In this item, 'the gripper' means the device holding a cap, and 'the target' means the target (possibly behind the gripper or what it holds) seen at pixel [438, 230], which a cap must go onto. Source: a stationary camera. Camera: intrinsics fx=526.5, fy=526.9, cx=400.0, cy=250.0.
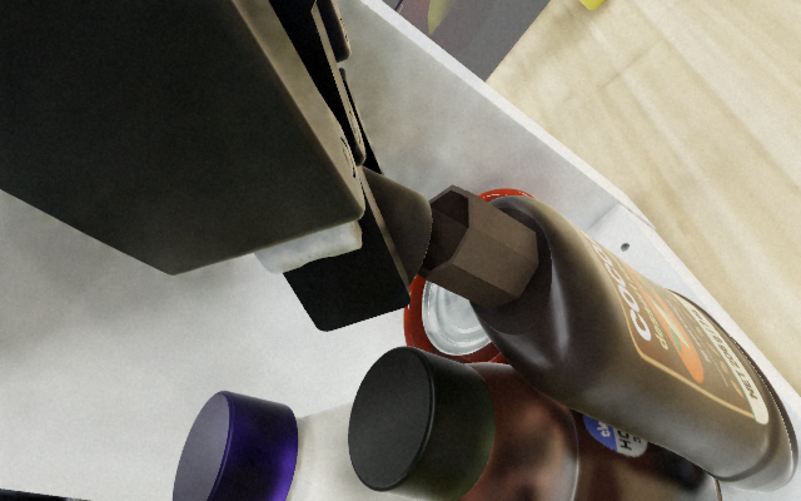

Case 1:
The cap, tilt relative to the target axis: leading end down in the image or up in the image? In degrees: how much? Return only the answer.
3.9° up
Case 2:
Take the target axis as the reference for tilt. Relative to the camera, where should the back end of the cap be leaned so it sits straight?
Toward the camera
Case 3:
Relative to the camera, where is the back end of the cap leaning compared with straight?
Away from the camera
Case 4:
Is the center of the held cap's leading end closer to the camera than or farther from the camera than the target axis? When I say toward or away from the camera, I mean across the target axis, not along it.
farther
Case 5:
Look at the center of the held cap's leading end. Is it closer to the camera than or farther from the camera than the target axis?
farther
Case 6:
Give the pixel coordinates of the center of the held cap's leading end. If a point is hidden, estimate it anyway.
(396,250)
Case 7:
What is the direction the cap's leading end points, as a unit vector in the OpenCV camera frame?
[0.84, 0.33, 0.44]
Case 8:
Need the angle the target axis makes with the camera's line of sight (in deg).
57.0
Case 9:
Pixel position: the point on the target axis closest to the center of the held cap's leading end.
(419,220)
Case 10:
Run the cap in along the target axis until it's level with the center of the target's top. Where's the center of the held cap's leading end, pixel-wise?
(415,259)
